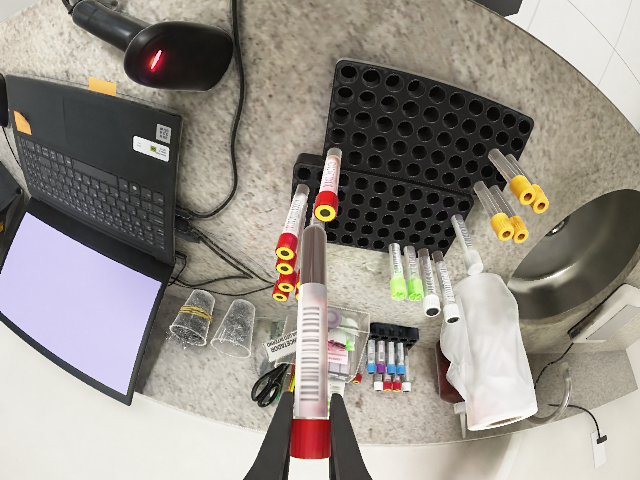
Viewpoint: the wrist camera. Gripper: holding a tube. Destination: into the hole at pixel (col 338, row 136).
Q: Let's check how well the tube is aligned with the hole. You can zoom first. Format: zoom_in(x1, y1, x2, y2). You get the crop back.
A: zoom_in(190, 60, 440, 310)
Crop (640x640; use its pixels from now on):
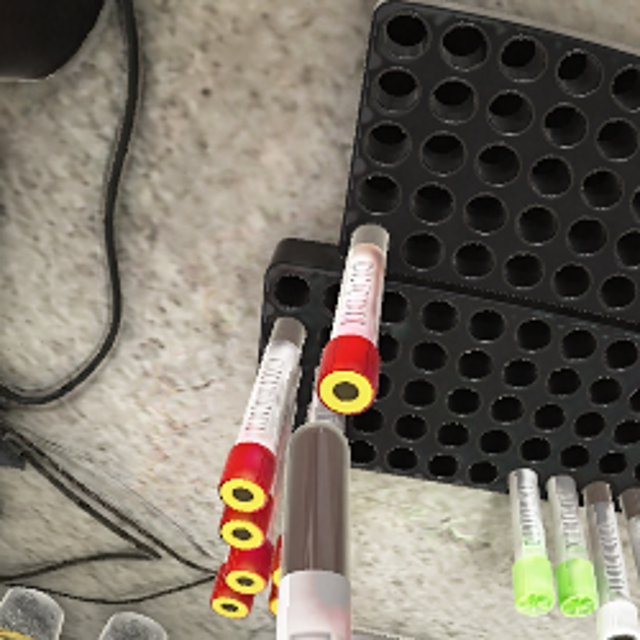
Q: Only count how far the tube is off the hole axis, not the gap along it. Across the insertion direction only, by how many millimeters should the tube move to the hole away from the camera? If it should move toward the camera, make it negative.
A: -5 mm
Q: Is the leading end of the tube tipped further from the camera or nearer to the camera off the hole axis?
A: Nearer
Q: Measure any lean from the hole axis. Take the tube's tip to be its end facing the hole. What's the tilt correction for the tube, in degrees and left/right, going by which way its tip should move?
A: 7° right
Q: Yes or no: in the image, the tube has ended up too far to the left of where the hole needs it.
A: Yes
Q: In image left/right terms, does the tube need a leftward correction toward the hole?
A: No
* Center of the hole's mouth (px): [378, 194]
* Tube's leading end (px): [318, 427]
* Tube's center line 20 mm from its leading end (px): [316, 512]
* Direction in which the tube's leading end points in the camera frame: [0.01, -0.81, 0.59]
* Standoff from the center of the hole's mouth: 114 mm
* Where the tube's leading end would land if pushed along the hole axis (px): [361, 206]
